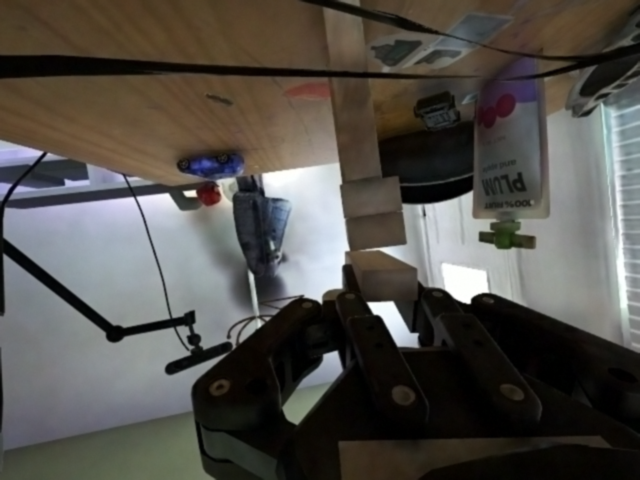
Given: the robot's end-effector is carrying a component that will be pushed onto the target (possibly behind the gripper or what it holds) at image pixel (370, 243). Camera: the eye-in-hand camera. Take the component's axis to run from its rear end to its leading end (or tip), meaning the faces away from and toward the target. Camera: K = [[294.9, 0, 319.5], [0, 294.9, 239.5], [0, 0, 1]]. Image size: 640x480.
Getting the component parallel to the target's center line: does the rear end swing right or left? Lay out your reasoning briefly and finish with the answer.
Leading end at (373, 257)
10 mm back along its center line: (373, 275)
If it were straight, that would be at (375, 275)
The difference has a component of 1.9 px left
At about 1.79 px/mm, that's 1.9 / 1.79 = 1.1 mm
Its rear end leans asin(1.1 / 10) = 6° that way, so its leading end points right
=> right
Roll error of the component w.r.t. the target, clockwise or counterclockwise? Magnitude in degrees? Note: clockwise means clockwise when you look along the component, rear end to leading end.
clockwise, 5°
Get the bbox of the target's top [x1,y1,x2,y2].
[346, 236, 408, 252]
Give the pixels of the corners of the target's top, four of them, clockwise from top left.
(346, 241), (383, 236), (408, 244), (349, 252)
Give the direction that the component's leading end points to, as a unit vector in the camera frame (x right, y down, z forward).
[-0.03, -1.00, -0.07]
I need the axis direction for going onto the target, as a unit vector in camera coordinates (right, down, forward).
[-0.14, -0.99, -0.04]
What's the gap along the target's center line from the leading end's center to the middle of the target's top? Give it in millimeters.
8.5 mm
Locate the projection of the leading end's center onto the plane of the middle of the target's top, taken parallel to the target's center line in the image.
(371, 242)
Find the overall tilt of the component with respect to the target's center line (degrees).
6°
